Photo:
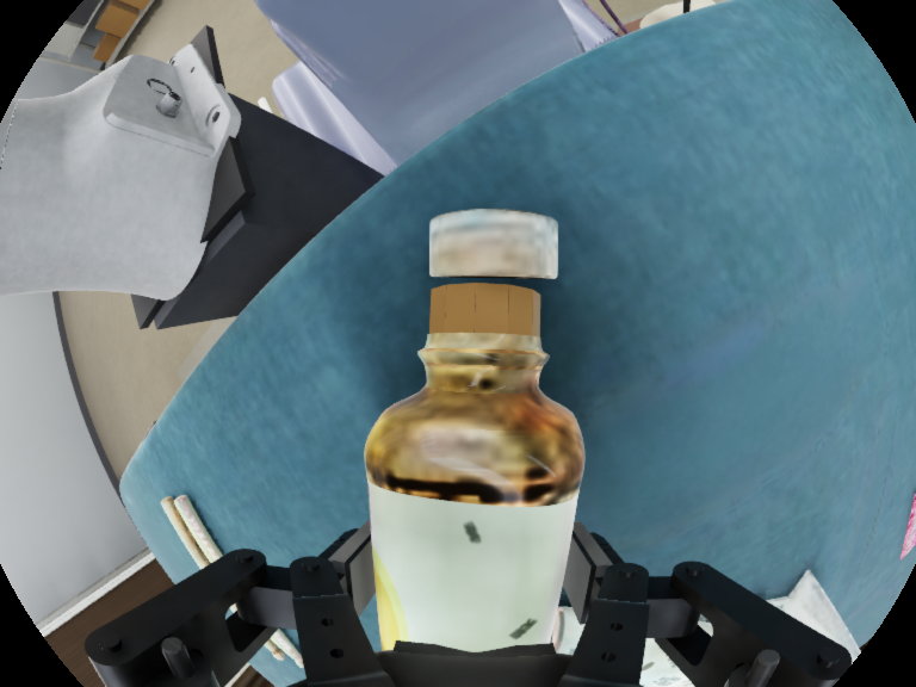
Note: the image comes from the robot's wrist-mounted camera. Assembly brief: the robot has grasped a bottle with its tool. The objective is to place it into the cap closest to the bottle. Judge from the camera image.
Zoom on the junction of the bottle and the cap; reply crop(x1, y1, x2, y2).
crop(160, 150, 670, 660)
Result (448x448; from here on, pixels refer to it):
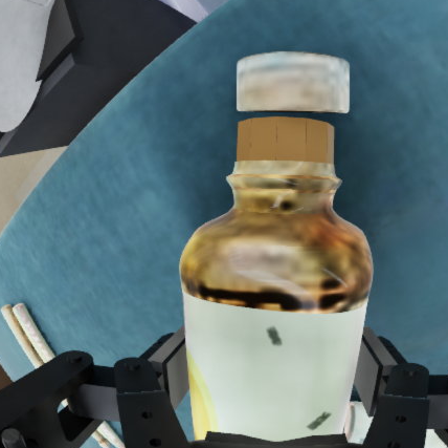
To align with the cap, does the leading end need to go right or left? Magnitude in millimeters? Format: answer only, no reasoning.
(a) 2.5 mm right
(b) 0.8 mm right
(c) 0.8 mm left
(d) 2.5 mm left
a
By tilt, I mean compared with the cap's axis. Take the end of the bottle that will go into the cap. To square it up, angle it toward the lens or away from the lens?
Toward the lens
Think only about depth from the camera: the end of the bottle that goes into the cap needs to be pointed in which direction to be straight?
Toward the camera
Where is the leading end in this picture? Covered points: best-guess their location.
[285, 125]
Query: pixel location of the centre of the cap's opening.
[292, 111]
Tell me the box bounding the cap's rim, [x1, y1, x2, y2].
[242, 110, 341, 113]
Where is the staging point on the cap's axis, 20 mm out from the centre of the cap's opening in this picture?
[291, 166]
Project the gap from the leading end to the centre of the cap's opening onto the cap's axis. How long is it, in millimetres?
5.2 mm
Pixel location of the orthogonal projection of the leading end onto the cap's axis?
[292, 126]
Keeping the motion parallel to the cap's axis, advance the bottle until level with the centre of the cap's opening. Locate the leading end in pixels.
[285, 111]
